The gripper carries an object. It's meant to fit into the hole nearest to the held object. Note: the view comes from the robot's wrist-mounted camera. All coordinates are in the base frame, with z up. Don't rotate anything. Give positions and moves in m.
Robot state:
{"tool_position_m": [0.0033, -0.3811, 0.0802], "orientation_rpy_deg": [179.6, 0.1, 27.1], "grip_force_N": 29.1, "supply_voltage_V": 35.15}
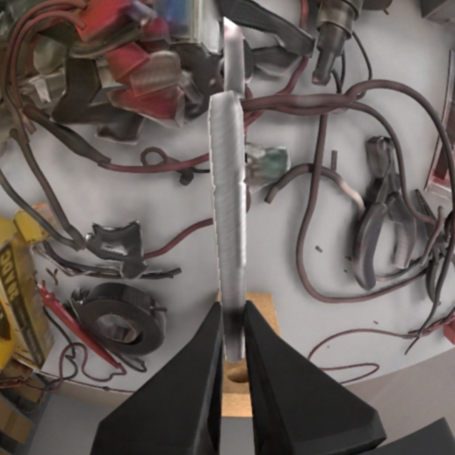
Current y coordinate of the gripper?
-0.3811
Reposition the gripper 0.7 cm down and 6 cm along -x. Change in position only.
[-0.0600, 0.0000, -0.0070]
